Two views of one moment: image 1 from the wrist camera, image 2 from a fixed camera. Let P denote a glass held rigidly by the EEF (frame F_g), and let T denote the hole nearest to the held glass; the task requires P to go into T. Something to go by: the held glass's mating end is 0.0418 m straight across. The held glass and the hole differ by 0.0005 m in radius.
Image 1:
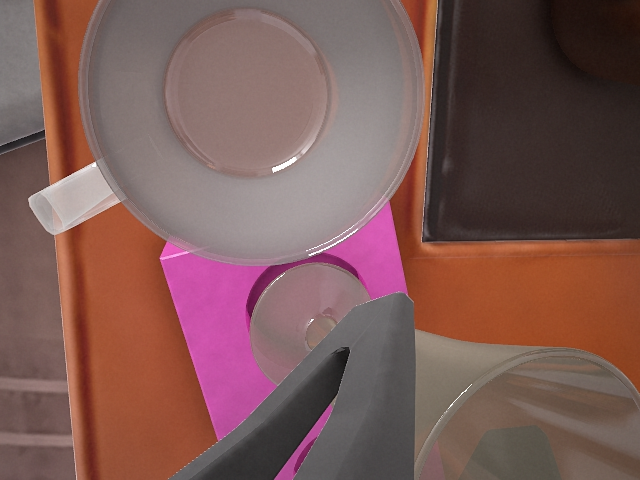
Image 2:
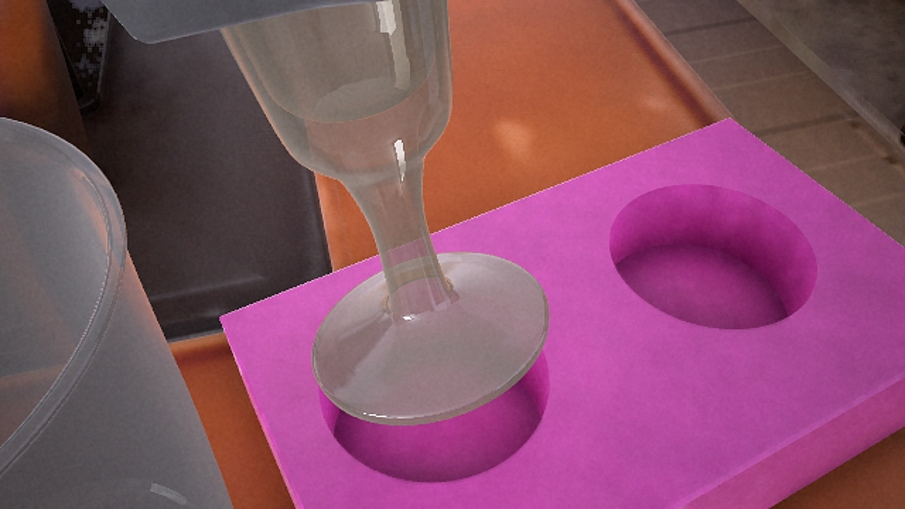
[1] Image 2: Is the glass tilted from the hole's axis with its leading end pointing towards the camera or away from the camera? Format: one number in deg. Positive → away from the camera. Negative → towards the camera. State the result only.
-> -12

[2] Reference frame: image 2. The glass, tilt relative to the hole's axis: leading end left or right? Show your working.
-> Leading end at [430, 333]
50 mm back along its center line: [344, 64]
If it were straight, that would be at [413, 89]
The difference has a component of 69.6 px left
At about 7.6 px/mm, that's 69.6 / 7.6 = 9.2 mm
Its rear end leans asin(9.2 / 50) = 11° that way, so its leading end points right
=> right
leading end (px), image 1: [313, 327]
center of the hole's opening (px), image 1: [309, 312]
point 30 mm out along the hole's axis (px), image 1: [321, 350]
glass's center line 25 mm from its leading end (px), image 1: [344, 348]
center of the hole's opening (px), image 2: [434, 376]
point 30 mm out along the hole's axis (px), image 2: [426, 266]
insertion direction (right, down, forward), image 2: [0.02, 0.69, 0.72]
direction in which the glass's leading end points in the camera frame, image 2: [0.22, 0.80, 0.56]
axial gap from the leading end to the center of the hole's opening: 13.2 mm
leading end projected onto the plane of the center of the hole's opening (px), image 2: [433, 378]
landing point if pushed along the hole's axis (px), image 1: [308, 312]

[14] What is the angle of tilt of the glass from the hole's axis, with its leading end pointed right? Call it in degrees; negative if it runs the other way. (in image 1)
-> -15
